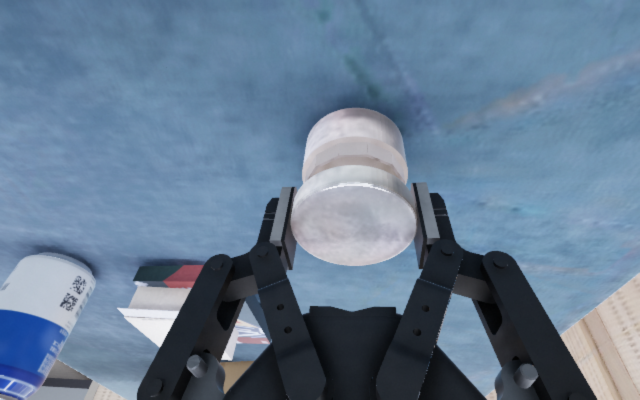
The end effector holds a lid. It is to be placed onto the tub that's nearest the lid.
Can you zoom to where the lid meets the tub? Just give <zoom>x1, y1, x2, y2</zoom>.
<zoom>250, 100, 460, 310</zoom>
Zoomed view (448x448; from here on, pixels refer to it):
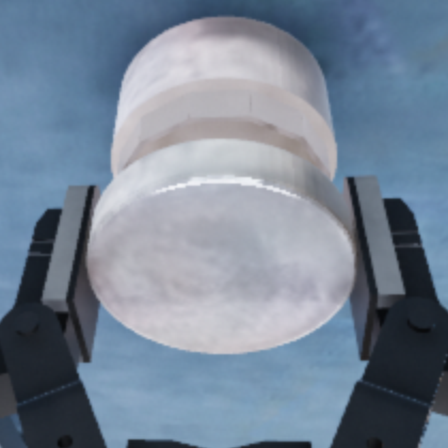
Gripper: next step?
Swing the lid's rear end 3° farther from the camera, pivoting on its leading end. Move the lid 2.4 mm farther from the camera. Then slide it straight on.
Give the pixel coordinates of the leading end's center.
[219, 235]
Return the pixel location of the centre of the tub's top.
[222, 196]
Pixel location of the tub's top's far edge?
[222, 263]
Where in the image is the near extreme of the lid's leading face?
[219, 135]
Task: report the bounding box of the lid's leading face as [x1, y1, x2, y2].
[92, 136, 351, 314]
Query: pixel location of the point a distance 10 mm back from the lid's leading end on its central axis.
[219, 268]
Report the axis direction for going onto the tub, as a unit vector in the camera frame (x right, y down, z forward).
[0.06, -0.74, 0.67]
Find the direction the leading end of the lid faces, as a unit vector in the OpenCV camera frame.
[0.07, -0.70, 0.71]
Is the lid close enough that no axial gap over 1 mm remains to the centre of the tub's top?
No
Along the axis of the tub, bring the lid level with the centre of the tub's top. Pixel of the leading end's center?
[219, 189]
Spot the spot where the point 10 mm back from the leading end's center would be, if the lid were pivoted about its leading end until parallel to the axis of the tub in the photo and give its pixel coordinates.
[220, 270]
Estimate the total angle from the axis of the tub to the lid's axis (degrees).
3°
